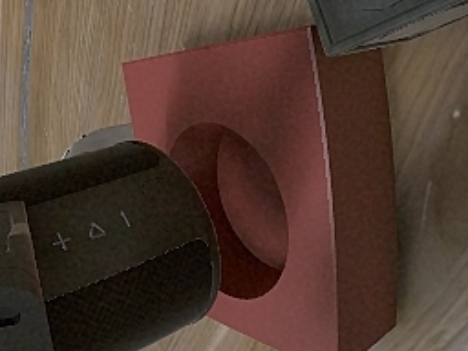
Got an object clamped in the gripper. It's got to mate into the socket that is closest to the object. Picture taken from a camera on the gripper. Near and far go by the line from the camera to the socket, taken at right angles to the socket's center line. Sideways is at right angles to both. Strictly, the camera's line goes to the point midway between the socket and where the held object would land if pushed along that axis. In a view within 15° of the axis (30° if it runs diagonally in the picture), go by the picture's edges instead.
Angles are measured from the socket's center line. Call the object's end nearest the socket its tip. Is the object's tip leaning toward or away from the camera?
It's leaning away from the camera.
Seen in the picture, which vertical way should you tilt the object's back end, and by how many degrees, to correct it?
Up, 2°
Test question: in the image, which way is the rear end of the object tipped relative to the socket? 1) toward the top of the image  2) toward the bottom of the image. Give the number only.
2
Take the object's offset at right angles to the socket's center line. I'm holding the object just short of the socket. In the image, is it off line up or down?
up
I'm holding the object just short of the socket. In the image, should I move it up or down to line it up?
down
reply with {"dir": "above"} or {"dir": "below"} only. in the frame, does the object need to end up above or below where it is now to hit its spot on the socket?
{"dir": "below"}
